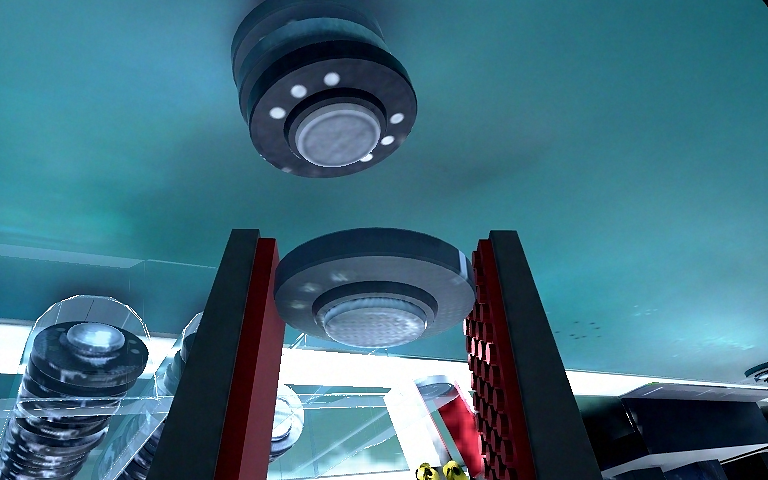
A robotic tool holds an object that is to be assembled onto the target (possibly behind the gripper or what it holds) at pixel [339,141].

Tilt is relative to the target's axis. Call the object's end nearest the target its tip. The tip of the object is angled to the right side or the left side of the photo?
It is angled to the right side.
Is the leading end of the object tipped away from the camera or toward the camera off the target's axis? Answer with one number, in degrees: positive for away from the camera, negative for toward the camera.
2
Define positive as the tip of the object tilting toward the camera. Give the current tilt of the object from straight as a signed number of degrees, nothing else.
-2
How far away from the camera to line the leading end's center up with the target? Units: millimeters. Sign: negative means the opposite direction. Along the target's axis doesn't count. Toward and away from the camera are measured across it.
-2
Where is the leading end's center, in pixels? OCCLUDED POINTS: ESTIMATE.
(374,281)
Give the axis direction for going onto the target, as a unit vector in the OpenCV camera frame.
[-0.22, -0.83, 0.51]
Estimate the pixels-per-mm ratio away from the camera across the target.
3.2
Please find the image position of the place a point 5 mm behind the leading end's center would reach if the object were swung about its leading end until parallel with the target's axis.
(380,305)
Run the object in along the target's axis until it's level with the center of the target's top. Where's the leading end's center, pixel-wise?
(341,147)
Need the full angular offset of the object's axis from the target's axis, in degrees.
11°
